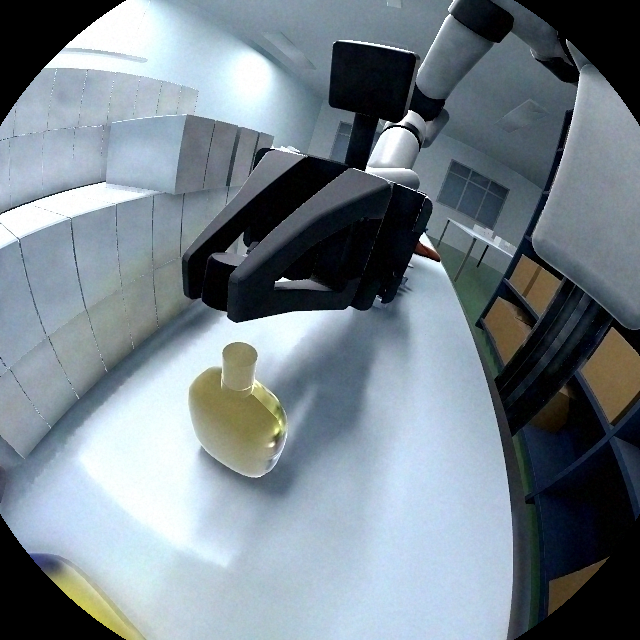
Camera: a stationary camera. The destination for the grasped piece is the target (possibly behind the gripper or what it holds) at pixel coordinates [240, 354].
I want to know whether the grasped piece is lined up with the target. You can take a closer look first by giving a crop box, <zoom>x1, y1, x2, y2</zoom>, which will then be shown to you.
<zoom>150, 230, 310, 390</zoom>
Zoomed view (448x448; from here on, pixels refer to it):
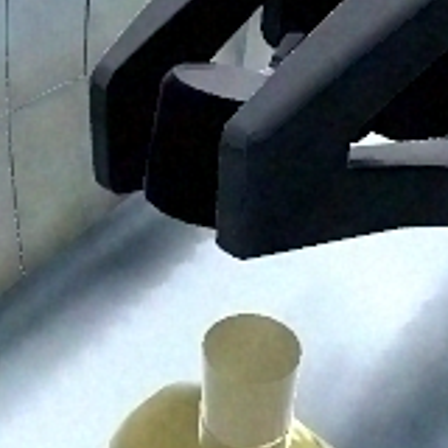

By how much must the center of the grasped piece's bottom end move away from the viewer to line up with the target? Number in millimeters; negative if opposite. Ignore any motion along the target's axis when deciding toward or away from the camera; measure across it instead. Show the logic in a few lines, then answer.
Lower end at (208, 201), target at (252, 347)
Gap along the axis ≈ 13.4 mm
Pushed straight on, it lands at (202, 293)
Its miss has a component of 49.8 px away from the viewer
Scale that way ≈ 5.74 px/mm
Offset = 49.8 / 5.74 = 8.7 mm
Final answer: -8.7

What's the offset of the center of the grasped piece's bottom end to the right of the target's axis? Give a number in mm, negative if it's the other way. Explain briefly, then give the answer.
Lower end at (208, 201), target at (252, 347)
Gap along the axis ≈ 13.4 mm
Pushed straight on, it lands at (202, 293)
Its miss has a component of 52.8 px to the left
Scale that way ≈ 8.37 px/mm
Offset = 52.8 / 8.37 = 6.3 mm
Final answer: -6.3

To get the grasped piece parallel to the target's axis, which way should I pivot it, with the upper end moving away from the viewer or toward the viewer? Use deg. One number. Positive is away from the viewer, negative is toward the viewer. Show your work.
If it were straight, the grasped piece would be seen about 57° from end-on
It's seen about 65° from end-on
Its upper end leans 65 - 57 = 8° away from the viewer, so its lower end points toward the viewer
Final answer: -8

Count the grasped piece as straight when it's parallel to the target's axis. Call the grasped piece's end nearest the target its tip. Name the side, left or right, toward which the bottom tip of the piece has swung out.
left

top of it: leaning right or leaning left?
right
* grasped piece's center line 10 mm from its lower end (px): (226, 116)
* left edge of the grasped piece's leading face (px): (142, 188)
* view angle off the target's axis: 46°
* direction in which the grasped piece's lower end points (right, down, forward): [-0.33, 0.86, 0.39]
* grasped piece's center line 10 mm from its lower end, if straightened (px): (215, 120)
